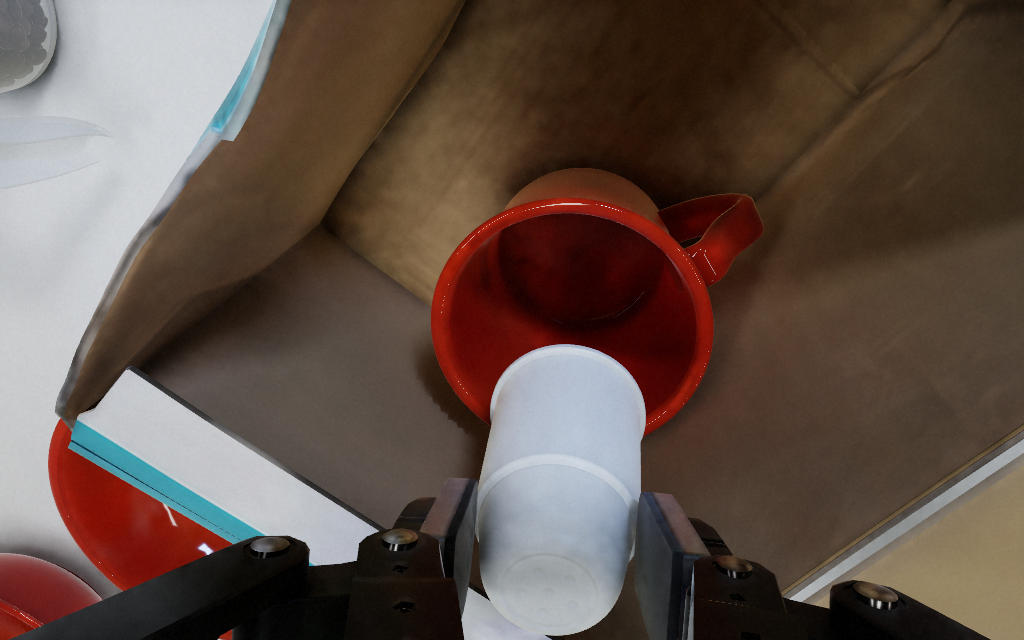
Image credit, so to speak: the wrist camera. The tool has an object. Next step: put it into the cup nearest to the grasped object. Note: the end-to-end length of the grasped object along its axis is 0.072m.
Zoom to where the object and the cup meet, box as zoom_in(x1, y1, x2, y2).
zoom_in(350, 50, 940, 640)
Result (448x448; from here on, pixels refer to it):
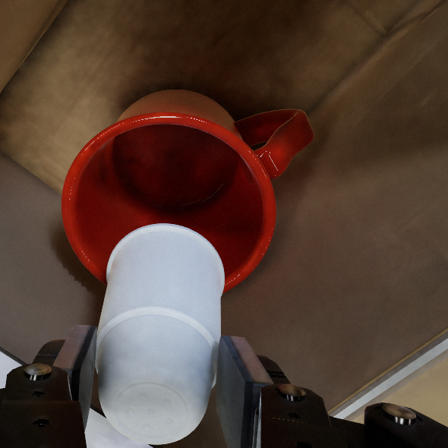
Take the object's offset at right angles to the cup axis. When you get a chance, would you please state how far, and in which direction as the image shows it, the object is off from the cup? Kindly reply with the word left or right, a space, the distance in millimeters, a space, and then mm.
right 3.1 mm
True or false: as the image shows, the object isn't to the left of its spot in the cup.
True
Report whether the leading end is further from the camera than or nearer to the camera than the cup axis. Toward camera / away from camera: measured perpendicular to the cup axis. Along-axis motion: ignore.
Further
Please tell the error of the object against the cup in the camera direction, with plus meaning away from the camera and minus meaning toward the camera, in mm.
+12.9 mm
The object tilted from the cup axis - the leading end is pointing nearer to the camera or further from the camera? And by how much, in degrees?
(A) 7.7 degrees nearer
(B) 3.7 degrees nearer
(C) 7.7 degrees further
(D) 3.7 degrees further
D
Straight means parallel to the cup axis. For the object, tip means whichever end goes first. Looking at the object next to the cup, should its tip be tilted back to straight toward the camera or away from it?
Its tip should be tilted back toward the camera.
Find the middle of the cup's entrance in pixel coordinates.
(165, 218)
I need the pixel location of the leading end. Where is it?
(165, 274)
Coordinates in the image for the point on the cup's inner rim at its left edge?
(69, 204)
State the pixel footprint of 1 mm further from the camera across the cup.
2.1
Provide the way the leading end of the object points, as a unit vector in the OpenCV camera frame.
[0.13, -0.37, 0.92]
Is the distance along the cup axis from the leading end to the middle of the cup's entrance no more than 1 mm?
No
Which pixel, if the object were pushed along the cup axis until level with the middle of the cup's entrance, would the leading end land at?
(168, 245)
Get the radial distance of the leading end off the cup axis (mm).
13.3
